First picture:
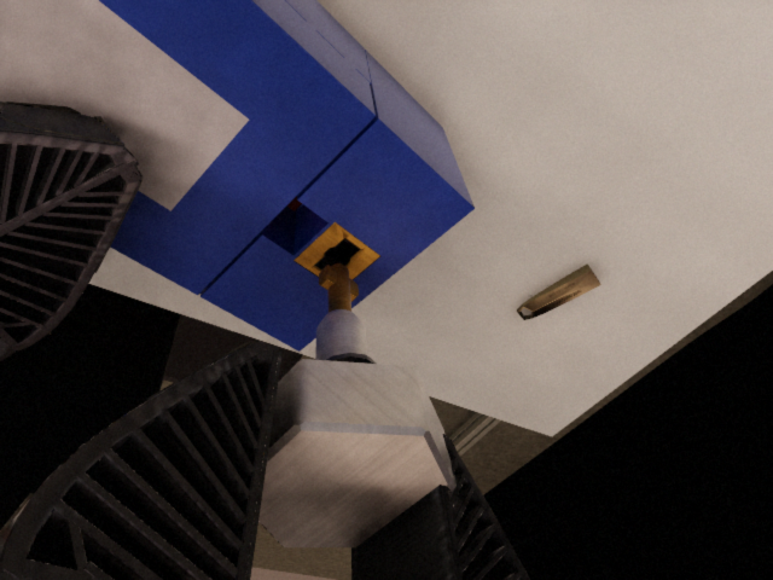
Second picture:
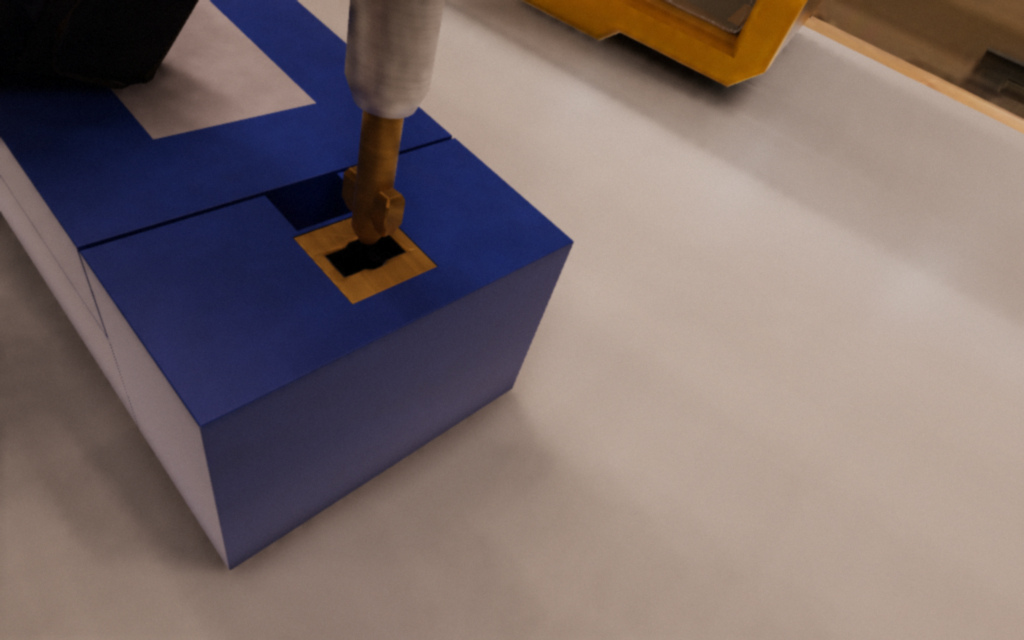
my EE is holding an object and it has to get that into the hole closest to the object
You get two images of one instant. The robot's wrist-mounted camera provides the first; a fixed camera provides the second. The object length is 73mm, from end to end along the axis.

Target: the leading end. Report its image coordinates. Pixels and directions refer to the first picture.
(338, 267)
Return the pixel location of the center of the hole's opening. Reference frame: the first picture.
(337, 258)
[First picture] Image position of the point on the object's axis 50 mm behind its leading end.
(343, 398)
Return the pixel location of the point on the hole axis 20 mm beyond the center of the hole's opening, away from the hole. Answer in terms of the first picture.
(339, 305)
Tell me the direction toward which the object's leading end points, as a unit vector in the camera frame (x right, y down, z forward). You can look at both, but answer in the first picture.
[-0.10, -0.59, 0.80]
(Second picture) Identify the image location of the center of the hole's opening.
(366, 251)
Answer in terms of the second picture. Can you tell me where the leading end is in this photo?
(367, 240)
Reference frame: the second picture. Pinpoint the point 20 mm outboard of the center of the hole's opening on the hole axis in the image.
(376, 157)
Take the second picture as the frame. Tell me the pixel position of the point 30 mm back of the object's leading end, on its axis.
(388, 71)
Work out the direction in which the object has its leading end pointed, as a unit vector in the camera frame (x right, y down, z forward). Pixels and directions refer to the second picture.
[-0.25, 0.71, 0.66]
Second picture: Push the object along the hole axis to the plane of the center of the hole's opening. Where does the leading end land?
(366, 254)
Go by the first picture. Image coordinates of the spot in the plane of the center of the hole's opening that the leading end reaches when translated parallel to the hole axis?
(337, 259)
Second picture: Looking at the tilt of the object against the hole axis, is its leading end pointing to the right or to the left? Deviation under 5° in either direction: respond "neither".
neither
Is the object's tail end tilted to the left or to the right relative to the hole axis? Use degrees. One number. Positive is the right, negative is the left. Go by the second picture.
+1
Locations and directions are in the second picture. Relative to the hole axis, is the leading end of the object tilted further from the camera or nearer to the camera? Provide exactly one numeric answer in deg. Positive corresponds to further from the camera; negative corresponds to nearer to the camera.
-5
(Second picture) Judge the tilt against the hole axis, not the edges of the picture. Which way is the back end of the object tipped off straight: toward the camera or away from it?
The back end is tipped away from the camera.
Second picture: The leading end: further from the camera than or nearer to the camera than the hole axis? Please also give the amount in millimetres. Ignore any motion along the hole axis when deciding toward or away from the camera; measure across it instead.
nearer, 0.5 mm
